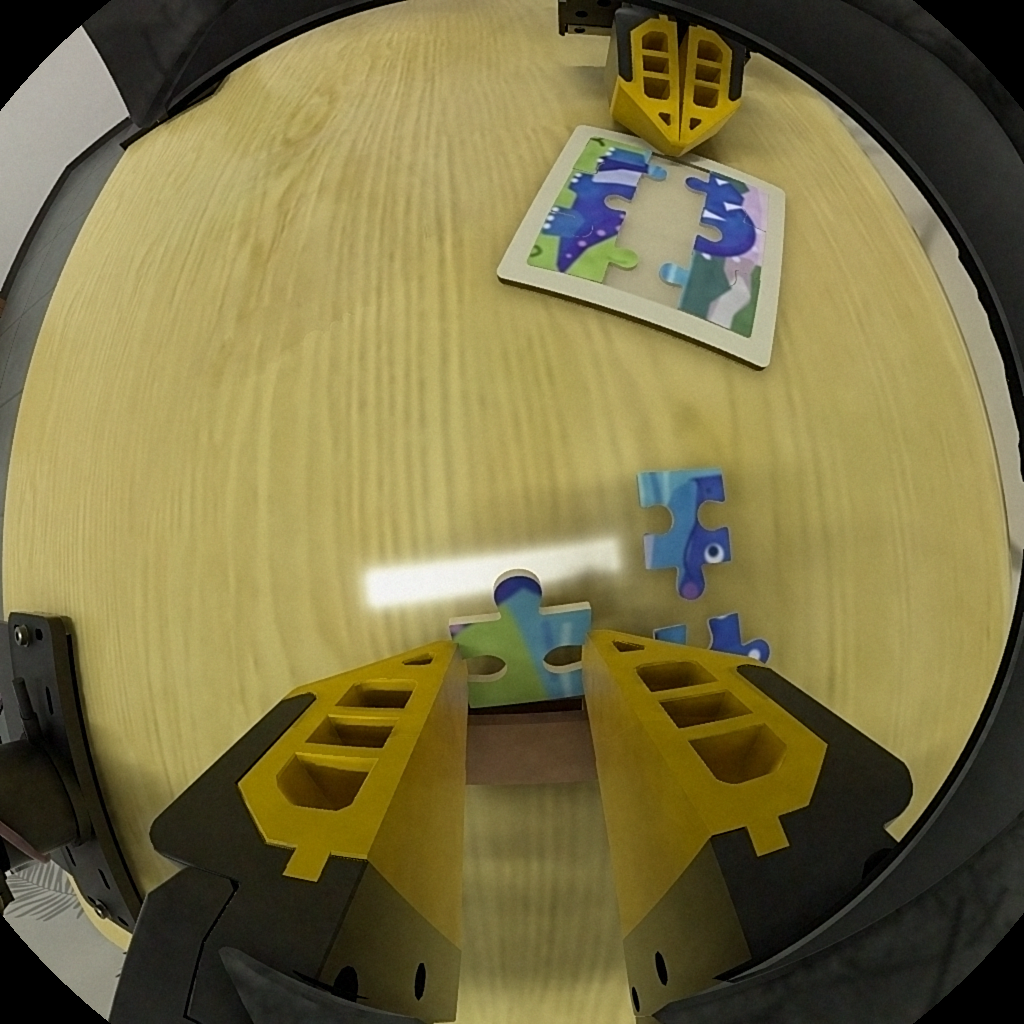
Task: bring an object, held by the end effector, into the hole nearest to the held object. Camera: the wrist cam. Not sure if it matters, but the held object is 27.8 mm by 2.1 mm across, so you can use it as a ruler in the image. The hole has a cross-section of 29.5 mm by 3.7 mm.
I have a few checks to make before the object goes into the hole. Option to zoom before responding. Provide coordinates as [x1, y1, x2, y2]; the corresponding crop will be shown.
[400, 520, 630, 750]
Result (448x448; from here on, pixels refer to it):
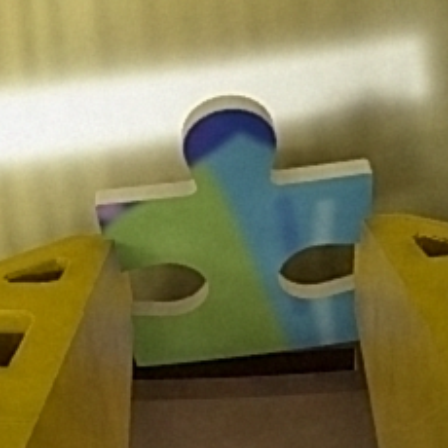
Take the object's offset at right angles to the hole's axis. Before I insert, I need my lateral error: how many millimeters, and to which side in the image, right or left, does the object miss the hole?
1.7 mm, right
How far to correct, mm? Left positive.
1.7 mm
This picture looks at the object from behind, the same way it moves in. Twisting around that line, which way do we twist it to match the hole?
Clockwise.
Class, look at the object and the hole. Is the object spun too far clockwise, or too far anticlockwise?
anticlockwise
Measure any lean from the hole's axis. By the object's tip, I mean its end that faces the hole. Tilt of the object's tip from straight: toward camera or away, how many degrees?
Away, 6°
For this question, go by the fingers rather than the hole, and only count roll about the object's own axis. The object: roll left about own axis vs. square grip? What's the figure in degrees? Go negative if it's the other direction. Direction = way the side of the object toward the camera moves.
-3
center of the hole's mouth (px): (238, 365)
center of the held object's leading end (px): (249, 348)
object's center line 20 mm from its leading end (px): (239, 243)
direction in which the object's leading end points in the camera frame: [0.08, 0.85, 0.52]
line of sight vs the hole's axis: 39°
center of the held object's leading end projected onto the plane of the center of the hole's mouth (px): (251, 364)
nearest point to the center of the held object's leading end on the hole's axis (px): (236, 349)
